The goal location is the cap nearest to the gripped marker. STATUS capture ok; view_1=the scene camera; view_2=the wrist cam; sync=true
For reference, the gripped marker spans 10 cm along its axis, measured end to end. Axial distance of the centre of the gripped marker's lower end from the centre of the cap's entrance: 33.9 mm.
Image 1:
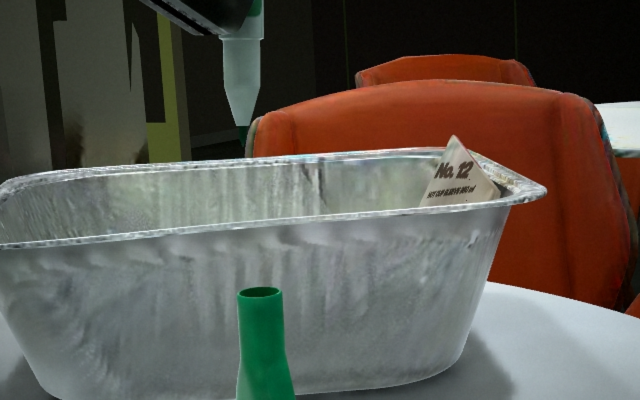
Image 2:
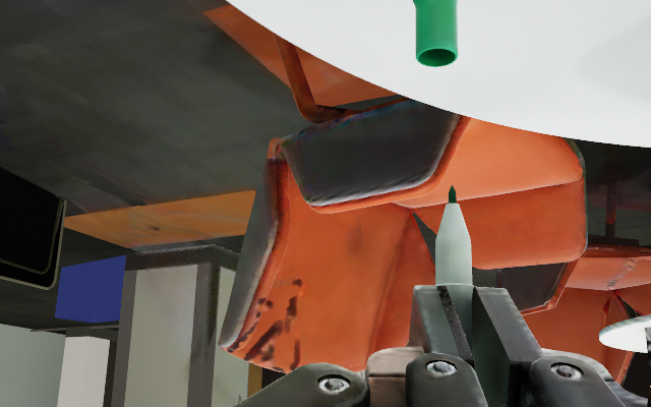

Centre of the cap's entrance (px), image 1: x=259, y=292
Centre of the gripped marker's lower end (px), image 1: x=243, y=147
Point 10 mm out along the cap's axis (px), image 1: x=256, y=250
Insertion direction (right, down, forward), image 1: [0.05, 0.98, 0.17]
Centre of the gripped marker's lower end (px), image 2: x=452, y=184
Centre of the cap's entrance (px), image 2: x=436, y=57
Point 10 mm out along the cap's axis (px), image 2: x=437, y=93
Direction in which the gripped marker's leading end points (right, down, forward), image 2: [0.02, -0.97, 0.24]
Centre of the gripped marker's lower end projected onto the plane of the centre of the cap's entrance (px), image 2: x=449, y=57
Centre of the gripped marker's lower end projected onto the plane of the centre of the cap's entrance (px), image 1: x=252, y=289

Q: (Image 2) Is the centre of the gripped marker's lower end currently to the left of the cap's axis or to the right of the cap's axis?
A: Right

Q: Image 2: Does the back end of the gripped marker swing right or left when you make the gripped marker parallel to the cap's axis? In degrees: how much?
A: 0 degrees

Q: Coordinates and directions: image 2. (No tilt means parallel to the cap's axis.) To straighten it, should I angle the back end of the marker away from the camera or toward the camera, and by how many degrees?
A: Toward the camera, 3 degrees

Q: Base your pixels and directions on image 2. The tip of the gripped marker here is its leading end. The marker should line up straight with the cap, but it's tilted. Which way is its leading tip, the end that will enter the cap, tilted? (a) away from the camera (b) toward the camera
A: b
